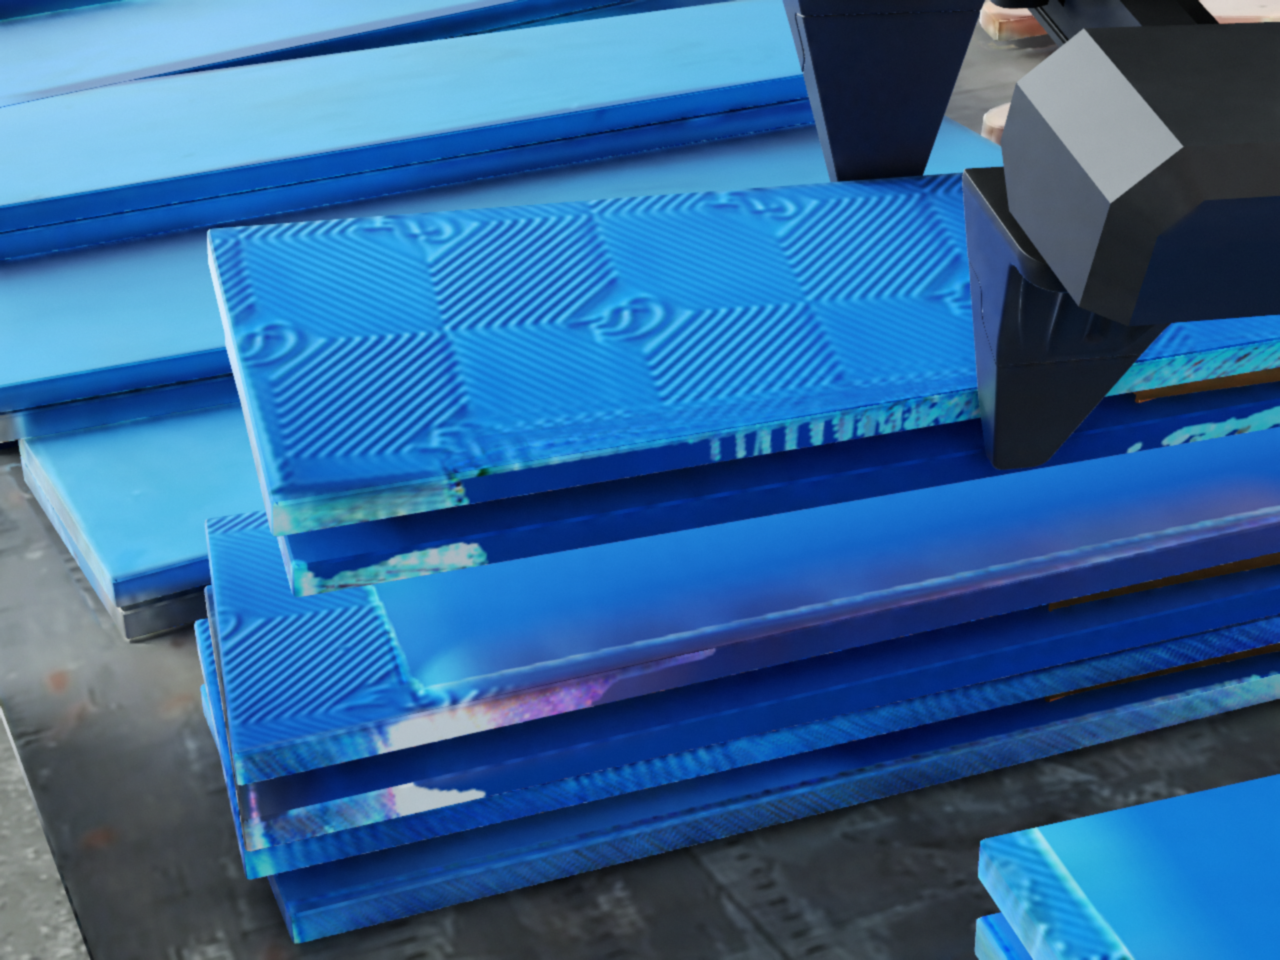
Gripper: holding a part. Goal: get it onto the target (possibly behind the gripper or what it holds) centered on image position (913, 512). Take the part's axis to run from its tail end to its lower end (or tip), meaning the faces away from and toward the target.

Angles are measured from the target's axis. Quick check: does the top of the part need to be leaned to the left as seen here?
Yes.

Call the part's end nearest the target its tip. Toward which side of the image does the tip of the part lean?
Left

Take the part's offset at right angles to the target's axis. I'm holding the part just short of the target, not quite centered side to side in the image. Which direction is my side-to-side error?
Rightward.

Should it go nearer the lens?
No

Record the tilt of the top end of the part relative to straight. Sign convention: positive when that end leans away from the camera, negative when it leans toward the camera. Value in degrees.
-7°
